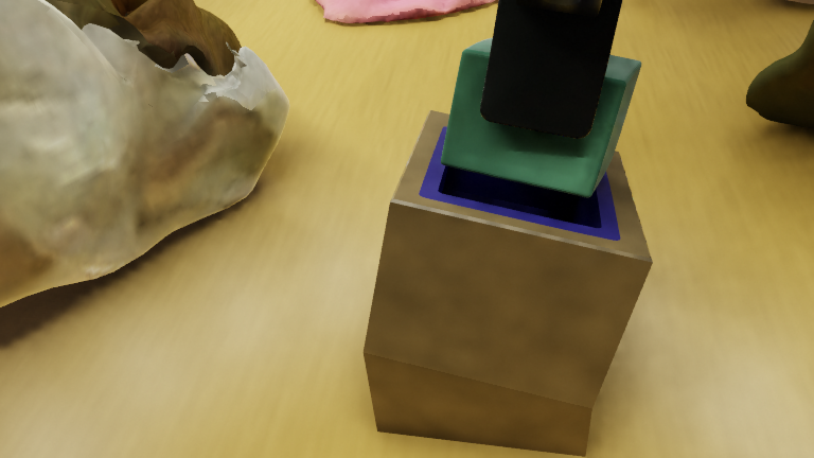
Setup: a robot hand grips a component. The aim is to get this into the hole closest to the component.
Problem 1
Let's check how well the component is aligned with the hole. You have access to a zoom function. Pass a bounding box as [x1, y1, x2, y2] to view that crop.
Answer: [380, 60, 710, 390]
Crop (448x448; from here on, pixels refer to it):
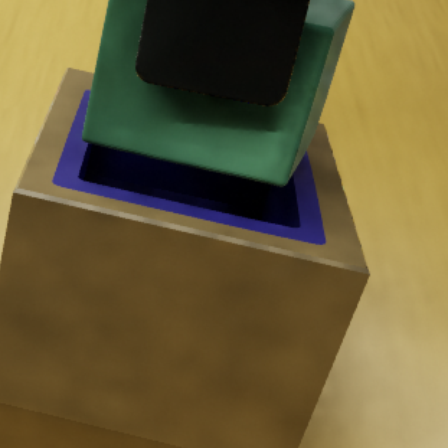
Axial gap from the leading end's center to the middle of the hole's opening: 0.3 cm
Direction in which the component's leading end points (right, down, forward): [-0.14, 0.90, 0.42]

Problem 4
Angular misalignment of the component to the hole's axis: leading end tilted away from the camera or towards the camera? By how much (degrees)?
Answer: Towards, 4°

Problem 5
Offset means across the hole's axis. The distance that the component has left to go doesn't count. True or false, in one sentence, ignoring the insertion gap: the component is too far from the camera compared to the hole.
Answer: True, it is too far from the camera.

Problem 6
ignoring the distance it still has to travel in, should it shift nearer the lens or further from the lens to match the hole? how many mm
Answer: nearer the lens, 1 mm
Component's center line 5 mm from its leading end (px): (210, 113)
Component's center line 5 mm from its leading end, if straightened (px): (211, 113)
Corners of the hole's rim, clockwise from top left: (101, 97), (286, 138), (304, 231), (77, 179)

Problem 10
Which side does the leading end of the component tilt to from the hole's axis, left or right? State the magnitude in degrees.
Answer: Right, 3°

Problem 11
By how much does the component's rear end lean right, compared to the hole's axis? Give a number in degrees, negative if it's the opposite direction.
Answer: -3

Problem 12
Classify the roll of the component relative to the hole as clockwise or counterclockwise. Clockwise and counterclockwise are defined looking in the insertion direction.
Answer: Clockwise

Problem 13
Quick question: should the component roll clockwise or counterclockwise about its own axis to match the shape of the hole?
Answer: Counterclockwise
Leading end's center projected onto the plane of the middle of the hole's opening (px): (199, 156)
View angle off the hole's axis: 67°
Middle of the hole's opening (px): (191, 157)
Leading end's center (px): (203, 140)

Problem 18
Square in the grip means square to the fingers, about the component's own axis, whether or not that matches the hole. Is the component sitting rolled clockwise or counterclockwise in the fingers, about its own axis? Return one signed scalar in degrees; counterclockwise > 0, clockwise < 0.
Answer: -8
